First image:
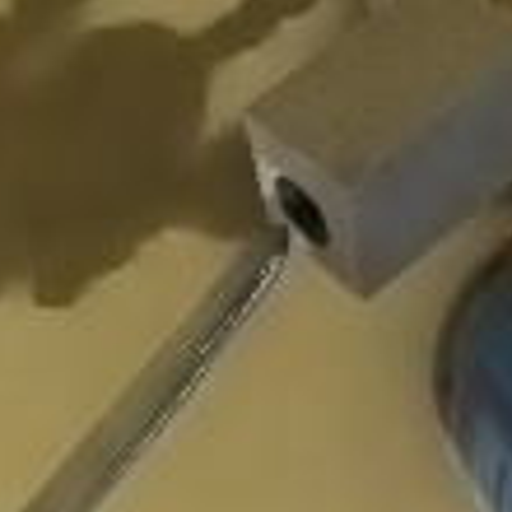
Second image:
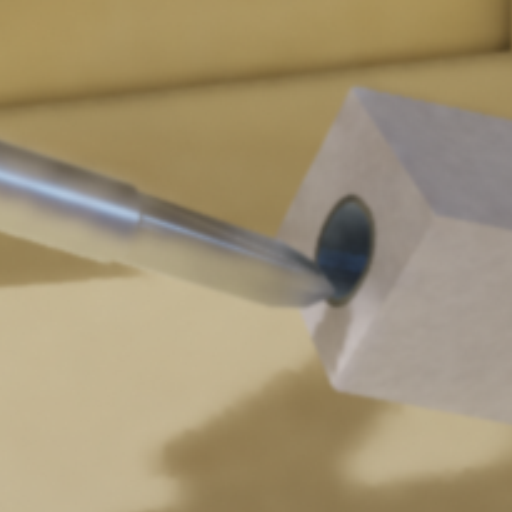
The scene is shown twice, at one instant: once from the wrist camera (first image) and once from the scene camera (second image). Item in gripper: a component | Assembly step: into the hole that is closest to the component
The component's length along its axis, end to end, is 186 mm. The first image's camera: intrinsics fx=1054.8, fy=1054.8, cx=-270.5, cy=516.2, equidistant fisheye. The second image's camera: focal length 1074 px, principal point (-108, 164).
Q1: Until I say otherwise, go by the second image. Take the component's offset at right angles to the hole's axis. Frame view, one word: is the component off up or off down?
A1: down

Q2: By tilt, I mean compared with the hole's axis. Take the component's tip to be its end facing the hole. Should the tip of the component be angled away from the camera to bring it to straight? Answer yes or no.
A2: no

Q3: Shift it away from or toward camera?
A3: Away

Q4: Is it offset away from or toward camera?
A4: Toward

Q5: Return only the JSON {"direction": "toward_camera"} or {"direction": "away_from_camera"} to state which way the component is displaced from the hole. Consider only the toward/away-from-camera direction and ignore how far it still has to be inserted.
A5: {"direction": "toward_camera"}

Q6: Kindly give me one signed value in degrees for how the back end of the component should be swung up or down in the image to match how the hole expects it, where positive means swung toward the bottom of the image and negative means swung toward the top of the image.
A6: +6°
